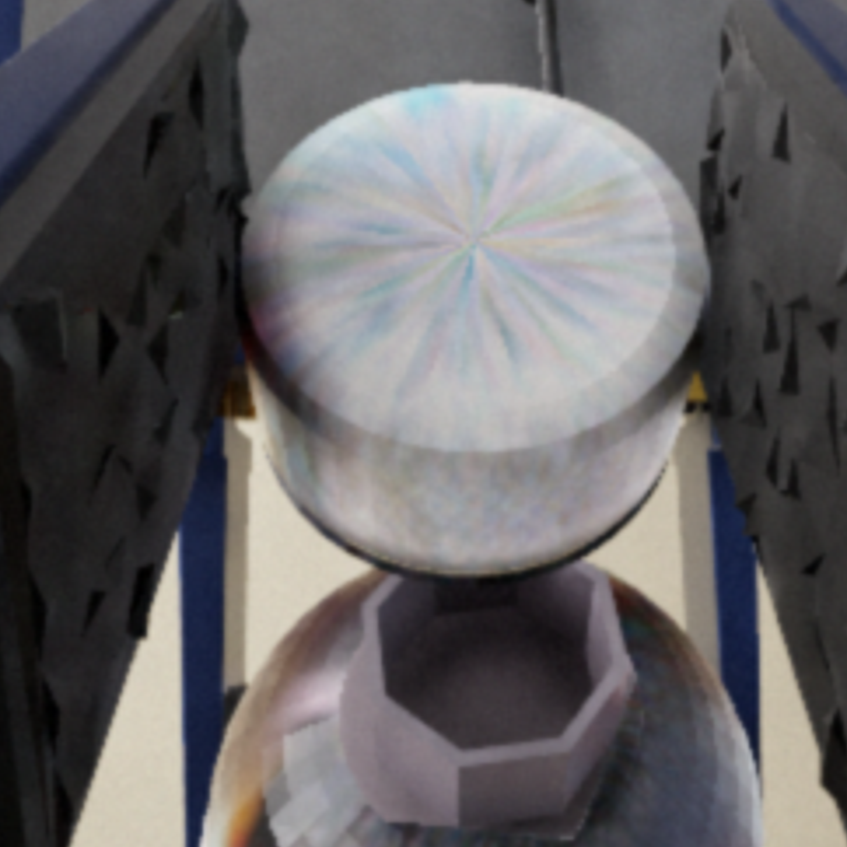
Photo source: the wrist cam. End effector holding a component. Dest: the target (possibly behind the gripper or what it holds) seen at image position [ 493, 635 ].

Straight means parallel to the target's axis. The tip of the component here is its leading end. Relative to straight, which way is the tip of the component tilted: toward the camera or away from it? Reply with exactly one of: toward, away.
away

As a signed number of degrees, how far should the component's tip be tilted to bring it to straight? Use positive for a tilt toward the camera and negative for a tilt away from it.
+6°

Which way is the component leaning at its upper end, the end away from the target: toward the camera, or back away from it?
Toward the camera

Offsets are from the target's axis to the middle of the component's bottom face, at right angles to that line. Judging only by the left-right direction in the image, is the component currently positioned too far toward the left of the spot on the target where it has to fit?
Yes

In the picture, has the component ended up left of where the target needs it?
Yes

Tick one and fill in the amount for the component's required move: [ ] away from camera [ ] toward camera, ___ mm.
Toward camera, 0.8 mm

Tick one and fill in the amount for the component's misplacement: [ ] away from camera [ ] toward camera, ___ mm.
Away from camera, 0.8 mm

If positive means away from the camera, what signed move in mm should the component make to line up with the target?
-0.8 mm
